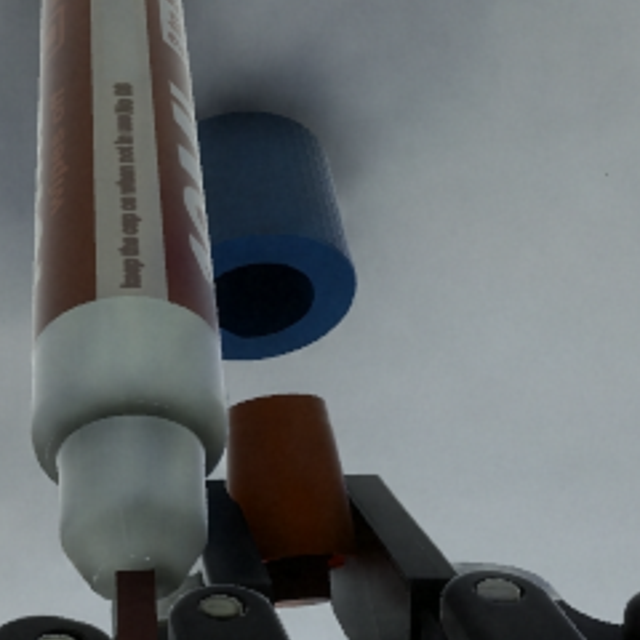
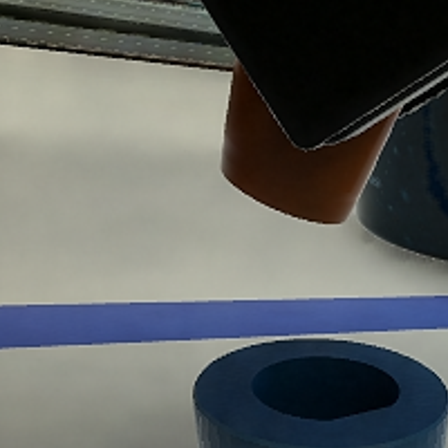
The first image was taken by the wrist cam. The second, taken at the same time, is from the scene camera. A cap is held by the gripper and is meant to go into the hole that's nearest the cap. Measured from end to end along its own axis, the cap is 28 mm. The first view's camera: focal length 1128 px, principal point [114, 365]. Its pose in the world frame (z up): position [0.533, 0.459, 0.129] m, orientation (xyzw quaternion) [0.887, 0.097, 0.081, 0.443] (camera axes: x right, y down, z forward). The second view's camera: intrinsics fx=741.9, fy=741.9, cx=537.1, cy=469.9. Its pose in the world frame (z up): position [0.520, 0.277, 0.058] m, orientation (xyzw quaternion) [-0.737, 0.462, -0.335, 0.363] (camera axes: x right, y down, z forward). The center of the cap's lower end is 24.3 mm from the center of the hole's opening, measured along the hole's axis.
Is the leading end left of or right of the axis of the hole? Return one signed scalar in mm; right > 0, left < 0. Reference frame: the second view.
-4.8
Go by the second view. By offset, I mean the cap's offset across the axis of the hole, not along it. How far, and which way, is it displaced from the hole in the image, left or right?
4.8 mm left
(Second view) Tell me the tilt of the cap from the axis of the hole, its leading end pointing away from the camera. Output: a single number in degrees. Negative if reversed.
+5.7
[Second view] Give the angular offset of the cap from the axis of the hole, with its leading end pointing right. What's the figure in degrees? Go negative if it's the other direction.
-16.8
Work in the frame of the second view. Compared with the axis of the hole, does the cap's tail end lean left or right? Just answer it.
Right
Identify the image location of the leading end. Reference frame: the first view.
[275, 408]
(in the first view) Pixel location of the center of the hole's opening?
[256, 301]
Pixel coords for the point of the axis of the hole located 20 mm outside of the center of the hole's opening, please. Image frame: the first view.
[273, 402]
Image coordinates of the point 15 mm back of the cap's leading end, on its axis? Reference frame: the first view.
[287, 509]
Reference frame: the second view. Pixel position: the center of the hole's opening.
[327, 386]
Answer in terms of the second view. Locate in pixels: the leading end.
[286, 191]
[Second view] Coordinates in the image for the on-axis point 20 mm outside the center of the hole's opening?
[329, 235]
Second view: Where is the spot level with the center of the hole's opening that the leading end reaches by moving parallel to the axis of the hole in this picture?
[289, 381]
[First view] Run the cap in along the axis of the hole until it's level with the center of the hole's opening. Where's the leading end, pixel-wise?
[254, 282]
